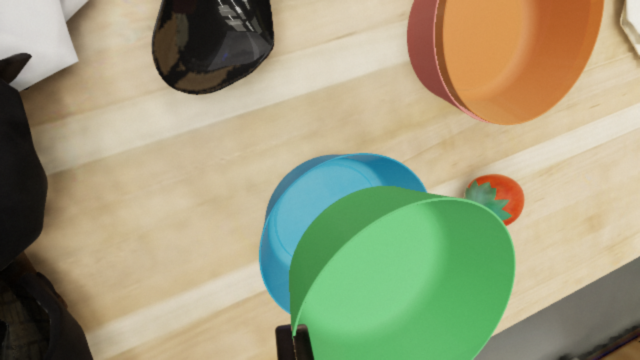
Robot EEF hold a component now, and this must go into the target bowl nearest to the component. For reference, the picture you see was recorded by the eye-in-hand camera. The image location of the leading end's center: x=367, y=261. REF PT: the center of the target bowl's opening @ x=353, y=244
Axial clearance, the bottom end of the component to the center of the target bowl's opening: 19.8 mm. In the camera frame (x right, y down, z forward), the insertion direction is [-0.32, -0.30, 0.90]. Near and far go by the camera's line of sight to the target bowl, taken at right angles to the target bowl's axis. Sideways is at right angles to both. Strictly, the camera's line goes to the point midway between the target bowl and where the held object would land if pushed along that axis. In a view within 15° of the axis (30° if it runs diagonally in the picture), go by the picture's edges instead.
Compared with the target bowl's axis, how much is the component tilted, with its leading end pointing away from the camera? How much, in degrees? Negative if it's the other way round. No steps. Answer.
-3
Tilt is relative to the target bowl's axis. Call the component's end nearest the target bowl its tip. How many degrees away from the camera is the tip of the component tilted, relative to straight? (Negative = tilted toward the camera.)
-3°
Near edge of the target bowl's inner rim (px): x=297, y=180
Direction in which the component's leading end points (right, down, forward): [-0.35, -0.33, 0.88]
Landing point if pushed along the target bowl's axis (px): x=353, y=246
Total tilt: 3°
